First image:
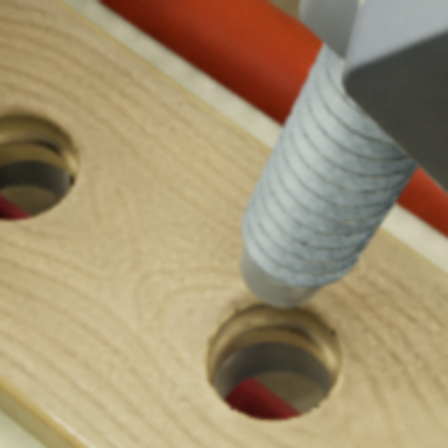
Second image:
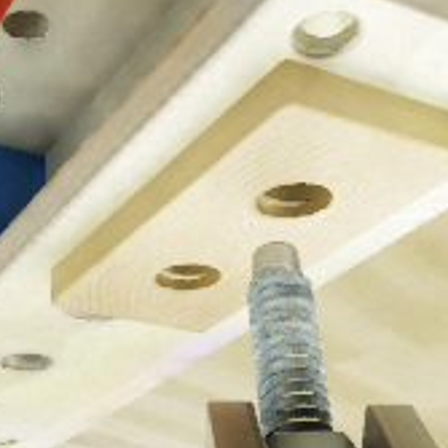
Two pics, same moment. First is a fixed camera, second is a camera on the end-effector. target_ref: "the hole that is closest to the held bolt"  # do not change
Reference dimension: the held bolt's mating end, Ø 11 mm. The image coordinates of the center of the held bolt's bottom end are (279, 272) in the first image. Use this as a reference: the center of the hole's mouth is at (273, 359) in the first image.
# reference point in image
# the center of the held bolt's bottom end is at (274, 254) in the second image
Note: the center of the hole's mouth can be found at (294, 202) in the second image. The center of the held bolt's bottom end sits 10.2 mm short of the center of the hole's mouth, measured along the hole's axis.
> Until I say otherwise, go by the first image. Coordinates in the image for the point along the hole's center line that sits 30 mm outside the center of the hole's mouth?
(274, 191)
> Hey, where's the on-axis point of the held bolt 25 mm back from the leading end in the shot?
(358, 132)
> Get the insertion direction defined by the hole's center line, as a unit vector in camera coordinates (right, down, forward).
[0.00, 0.38, 0.93]
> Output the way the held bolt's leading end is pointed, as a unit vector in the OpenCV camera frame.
[-0.25, 0.31, 0.92]
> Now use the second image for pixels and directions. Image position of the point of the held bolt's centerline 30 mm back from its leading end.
(293, 397)
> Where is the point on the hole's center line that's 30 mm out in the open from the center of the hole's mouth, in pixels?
(307, 359)
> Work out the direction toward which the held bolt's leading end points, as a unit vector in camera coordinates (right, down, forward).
[-0.02, -0.83, 0.56]
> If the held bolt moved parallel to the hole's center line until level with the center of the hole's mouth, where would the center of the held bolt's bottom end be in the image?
(270, 203)
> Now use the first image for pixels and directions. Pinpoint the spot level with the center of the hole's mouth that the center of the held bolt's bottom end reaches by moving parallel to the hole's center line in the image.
(279, 323)
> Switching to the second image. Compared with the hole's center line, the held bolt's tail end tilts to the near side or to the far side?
near side
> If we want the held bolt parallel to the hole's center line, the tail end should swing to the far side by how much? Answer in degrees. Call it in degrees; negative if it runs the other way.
15
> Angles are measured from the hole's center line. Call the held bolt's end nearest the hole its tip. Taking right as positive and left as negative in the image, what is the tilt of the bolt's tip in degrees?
-3°
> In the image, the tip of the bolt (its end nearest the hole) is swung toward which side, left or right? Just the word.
left
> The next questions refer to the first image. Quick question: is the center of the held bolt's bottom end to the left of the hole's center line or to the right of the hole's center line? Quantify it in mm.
right, 0.6 mm
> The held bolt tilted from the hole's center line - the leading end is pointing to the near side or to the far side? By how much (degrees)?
far side, 3°
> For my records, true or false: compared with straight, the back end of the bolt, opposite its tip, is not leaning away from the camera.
True
